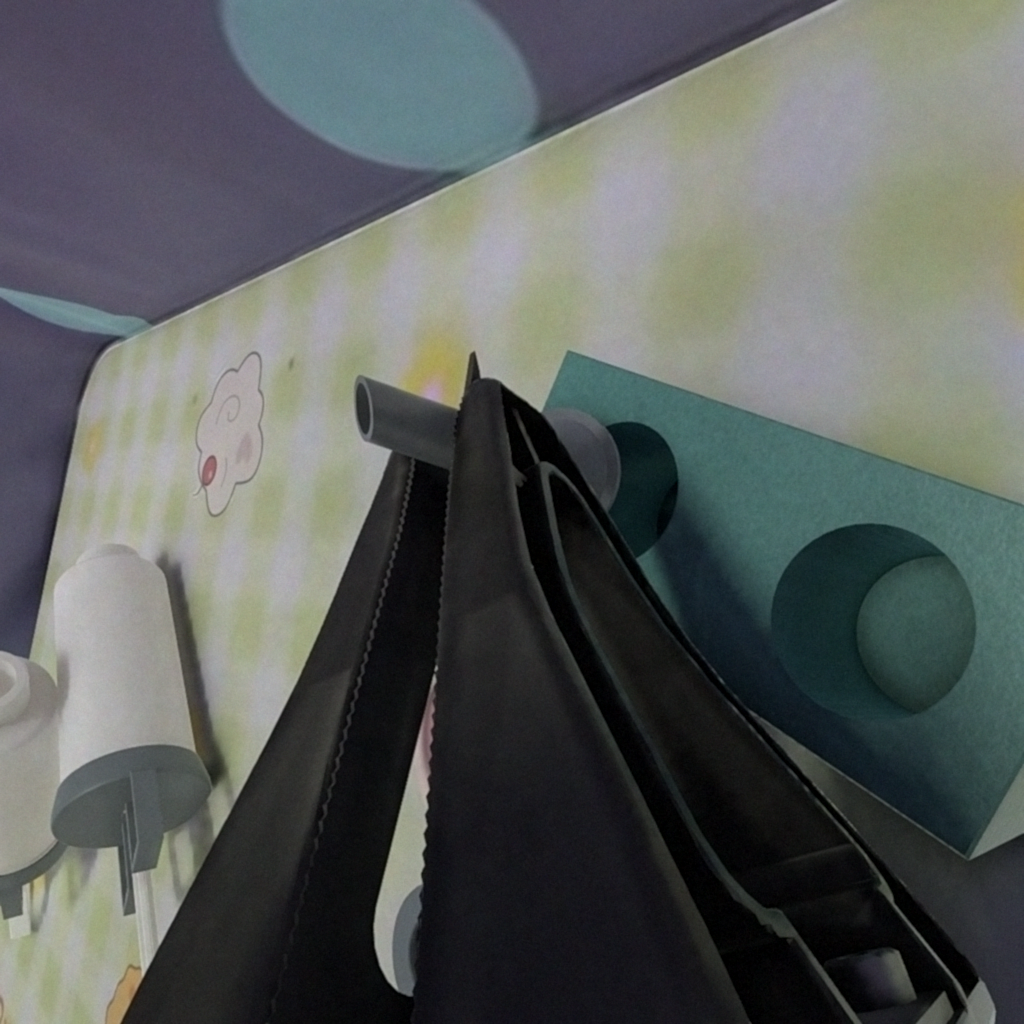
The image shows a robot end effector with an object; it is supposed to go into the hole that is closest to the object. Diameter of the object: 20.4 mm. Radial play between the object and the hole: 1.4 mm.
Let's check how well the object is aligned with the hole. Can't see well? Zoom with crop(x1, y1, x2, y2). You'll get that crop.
crop(160, 70, 770, 680)
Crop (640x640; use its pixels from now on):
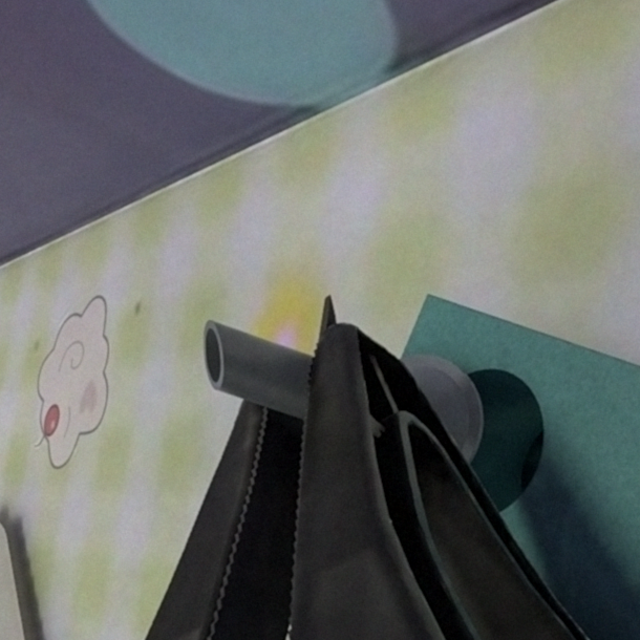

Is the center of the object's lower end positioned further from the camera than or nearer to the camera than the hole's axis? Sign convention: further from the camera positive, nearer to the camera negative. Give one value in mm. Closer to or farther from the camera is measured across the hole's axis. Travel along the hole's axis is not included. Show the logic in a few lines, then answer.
Leading end at (417, 424), hole at (477, 443)
Gap along the axis ≈ 9.4 mm
Pushed straight in, it lands at (457, 437)
Its miss has a component of 20.8 px further from the camera
Scale that way ≈ 5.05 px/mm
Offset = 20.8 / 5.05 = 4.1 mm
Final answer: 4.1

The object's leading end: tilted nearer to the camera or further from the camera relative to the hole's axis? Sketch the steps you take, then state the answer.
Leading end at (417, 424)
30 mm back along its center line: (303, 386)
If it were straight, that would be at (253, 371)
The difference has a component of 43.2 px nearer to the camera
At about 5.05 px/mm, that's 43.2 / 5.05 = 8.6 mm
Its tail end leans asin(8.6 / 30) = 17° that way, so its leading end points further from the camera
Final answer: Further

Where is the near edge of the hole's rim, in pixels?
(539, 463)

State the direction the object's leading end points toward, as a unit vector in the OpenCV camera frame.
[0.49, 0.10, 0.87]
